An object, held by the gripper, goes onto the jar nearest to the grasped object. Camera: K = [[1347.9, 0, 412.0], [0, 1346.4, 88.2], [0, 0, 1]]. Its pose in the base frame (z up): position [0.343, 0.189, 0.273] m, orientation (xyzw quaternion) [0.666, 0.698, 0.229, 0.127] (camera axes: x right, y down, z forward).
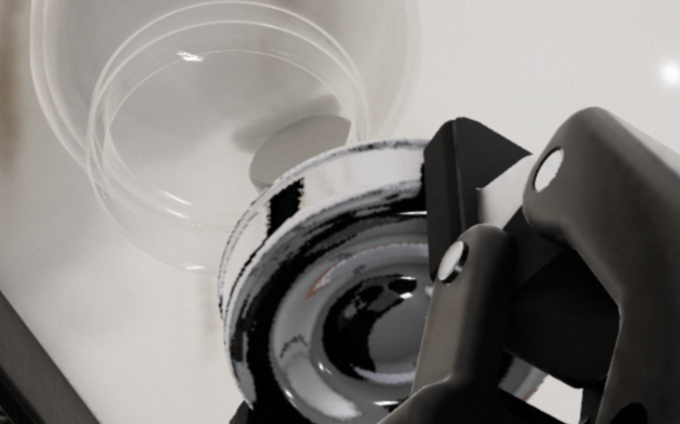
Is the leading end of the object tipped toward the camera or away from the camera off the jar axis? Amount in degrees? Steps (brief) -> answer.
If it were straight, the object would be seen about 38° from end-on
It's seen about 38° from end-on
Its tail end leans 38 - 38 = 0°
Final answer: 0°

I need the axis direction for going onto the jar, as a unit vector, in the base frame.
[0.00, 0.00, -1.00]

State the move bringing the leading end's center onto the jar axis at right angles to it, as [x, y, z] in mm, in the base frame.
[-4.8, -23.7, 0.0]

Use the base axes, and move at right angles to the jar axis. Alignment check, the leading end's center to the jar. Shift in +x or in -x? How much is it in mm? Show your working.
Move right ≈ -22.9 mm, along [-0.13, 0.99, 0.00]
Move away from the camera ≈ -7.8 mm, along [0.99, 0.13, 0.00]
x: -22.9 × -0.13 + -7.8 × 0.99 = -4.7 mm
Final answer: 4.7 mm -x

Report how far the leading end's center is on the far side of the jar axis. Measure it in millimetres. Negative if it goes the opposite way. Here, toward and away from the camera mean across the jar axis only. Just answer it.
7.8

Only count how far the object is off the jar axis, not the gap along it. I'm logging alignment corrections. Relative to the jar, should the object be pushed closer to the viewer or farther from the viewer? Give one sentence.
It should be pushed closer to the viewer.
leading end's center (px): (388, 281)
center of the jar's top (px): (232, 165)
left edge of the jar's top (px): (88, 181)
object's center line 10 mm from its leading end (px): (396, 321)
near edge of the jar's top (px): (215, 39)
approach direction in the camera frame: [-0.13, -0.49, 0.86]

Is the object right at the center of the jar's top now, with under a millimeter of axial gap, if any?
no
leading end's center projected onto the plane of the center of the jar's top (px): (371, 188)
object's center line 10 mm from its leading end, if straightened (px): (395, 322)
